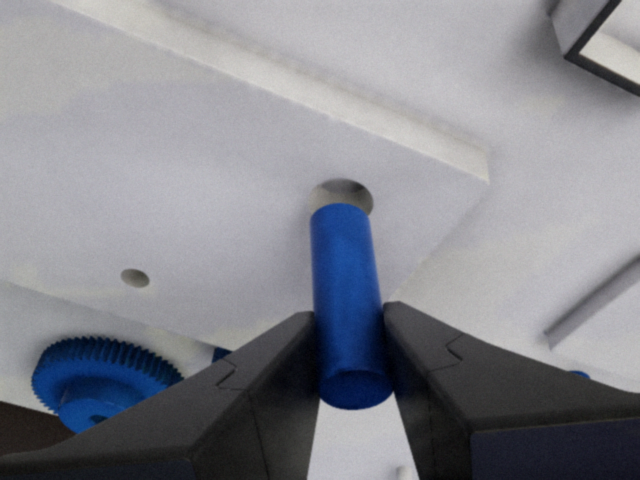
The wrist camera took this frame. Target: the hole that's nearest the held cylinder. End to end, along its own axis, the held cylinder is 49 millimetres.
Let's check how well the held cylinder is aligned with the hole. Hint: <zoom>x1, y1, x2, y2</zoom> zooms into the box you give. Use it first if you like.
<zoom>180, 120, 540, 480</zoom>
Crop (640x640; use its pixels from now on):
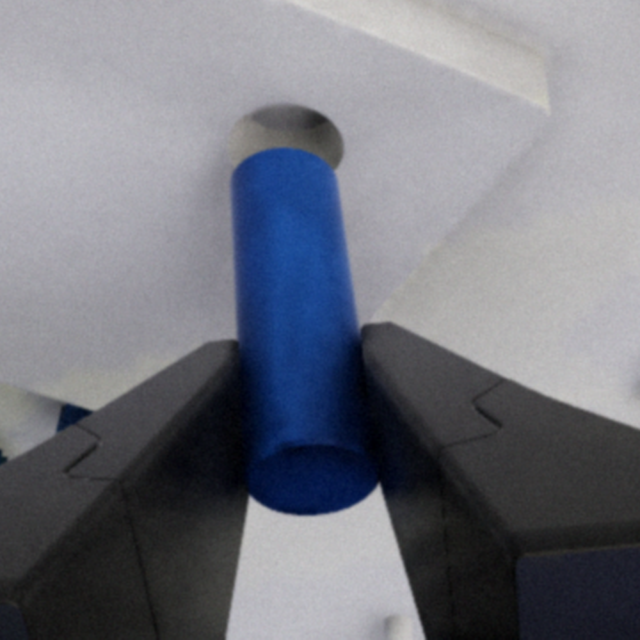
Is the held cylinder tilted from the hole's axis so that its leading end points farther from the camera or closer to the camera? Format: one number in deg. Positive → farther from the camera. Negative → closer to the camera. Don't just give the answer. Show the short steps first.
Leading end at [283, 184]
30 mm back along its center line: [299, 349]
If it were straight, that would be at [272, 351]
The difference has a component of 2.5 px closer to the camera
At about 4.91 px/mm, that's 2.5 / 4.91 = 0.5 mm
Its tail end leans asin(0.5 / 30) = 1° that way, so its leading end points farther from the camera
Answer: 1
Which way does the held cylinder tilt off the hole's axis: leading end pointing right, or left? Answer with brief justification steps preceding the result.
Leading end at [283, 184]
30 mm back along its center line: [299, 349]
If it were straight, that would be at [272, 351]
The difference has a component of 26.1 px right
At about 7.99 px/mm, that's 26.1 / 7.99 = 3.3 mm
Its tail end leans asin(3.3 / 30) = 6° that way, so its leading end points left
Answer: left
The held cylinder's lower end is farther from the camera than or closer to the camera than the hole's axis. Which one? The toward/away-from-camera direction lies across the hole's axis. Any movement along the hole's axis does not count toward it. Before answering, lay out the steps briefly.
Leading end at [283, 184], hole at [285, 148]
Gap along the axis ≈ 9.8 mm
Pushed straight in, it lands at [286, 139]
Its miss has a component of 9.5 px closer to the camera
Scale that way ≈ 4.94 px/mm
Offset = 9.5 / 4.94 = 1.9 mm
Answer: closer
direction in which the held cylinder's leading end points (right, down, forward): [-0.04, -0.70, 0.71]
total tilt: 6°
